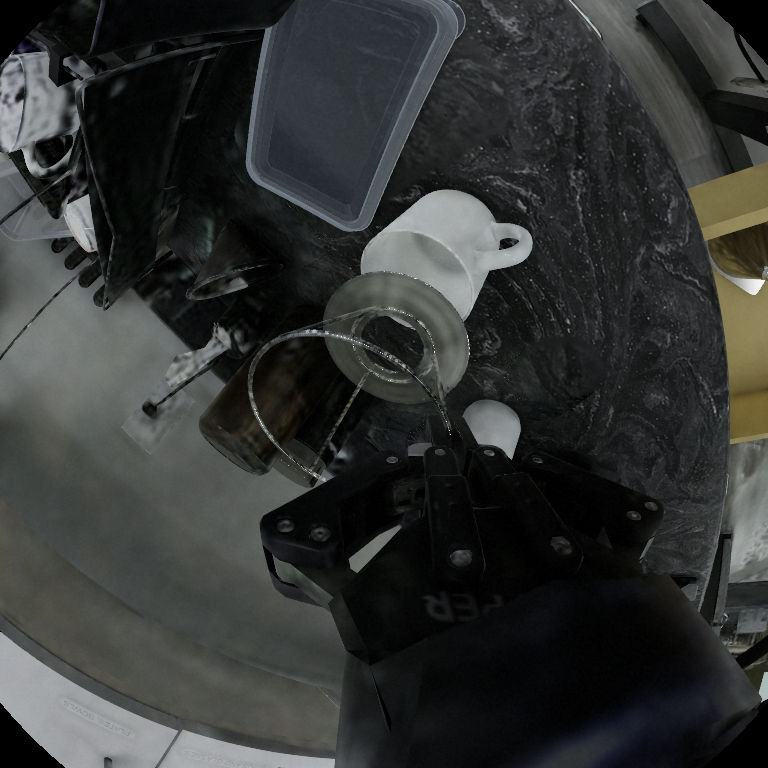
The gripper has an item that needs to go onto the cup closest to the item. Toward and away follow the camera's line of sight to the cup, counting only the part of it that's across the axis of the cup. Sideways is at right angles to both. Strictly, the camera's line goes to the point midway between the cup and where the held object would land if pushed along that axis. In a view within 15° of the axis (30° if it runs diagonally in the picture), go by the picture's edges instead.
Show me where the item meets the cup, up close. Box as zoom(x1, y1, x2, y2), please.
zoom(260, 180, 580, 500)
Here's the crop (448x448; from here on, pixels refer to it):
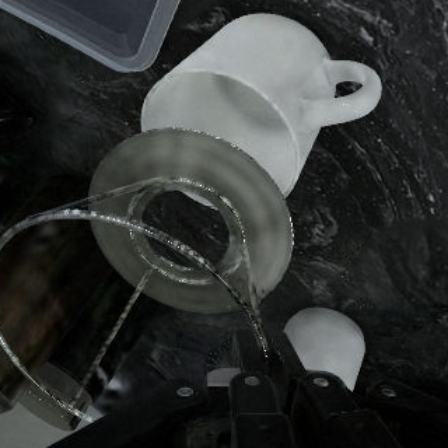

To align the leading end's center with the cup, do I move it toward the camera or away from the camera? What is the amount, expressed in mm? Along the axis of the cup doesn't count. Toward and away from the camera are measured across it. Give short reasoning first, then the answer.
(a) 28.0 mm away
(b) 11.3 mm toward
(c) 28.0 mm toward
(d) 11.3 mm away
Leading end at (185, 230), cup at (215, 147)
Gap along the axis ≈ 27.3 mm
Pushed straight on, it lands at (209, 193)
Its miss has a component of 41.5 px away from the camera
Scale that way ≈ 1.48 px/mm
Offset = 41.5 / 1.48 = 28.0 mm
So: c

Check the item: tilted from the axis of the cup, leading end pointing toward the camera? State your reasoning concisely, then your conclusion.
If it were straight, the item would be seen about 53° from end-on
It's seen about 37° from end-on
Its rear end leans 53 - 37 = 16° toward the camera, so its leading end points away from the camera
So: No

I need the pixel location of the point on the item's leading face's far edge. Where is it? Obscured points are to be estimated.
(141, 291)

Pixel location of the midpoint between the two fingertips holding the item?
(257, 356)

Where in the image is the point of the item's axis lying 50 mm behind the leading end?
(144, 297)

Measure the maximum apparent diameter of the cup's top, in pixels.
174 px

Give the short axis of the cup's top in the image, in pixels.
128 px

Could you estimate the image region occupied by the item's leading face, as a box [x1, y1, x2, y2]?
[88, 127, 293, 312]

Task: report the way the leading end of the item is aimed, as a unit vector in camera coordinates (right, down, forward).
[0.33, -0.61, 0.72]

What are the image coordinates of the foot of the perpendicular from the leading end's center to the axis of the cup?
(189, 183)
